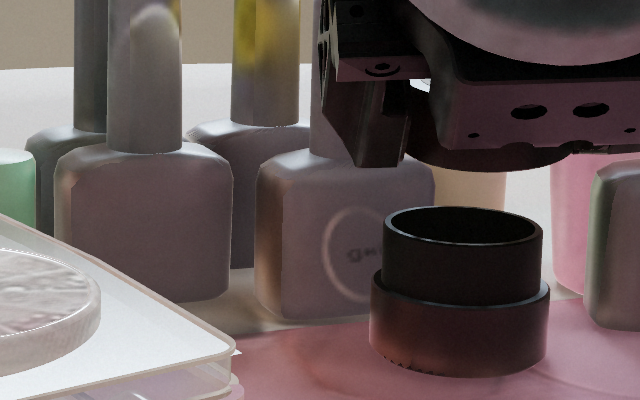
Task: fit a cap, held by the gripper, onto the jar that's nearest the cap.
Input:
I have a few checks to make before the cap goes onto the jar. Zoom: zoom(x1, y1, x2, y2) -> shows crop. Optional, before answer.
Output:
zoom(300, 60, 640, 400)
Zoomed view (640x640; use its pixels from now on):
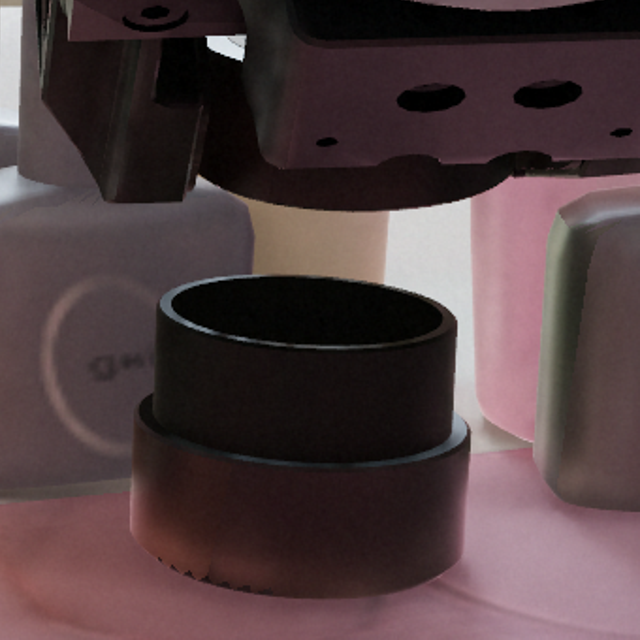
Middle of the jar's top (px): [306, 309]
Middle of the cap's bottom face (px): [351, 161]
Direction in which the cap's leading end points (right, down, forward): [0.02, 0.94, 0.34]
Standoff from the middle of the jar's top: 12 mm
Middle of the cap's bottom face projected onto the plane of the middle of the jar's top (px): [345, 266]
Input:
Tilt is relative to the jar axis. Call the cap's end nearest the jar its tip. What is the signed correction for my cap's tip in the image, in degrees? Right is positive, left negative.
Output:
-3°
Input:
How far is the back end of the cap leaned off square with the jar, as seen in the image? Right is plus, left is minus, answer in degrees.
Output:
-3°
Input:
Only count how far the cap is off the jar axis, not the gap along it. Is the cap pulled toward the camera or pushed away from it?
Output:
pushed
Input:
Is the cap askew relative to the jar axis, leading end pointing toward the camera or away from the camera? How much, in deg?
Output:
Away, 6°
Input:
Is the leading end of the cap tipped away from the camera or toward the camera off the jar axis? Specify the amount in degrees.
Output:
Away, 6°
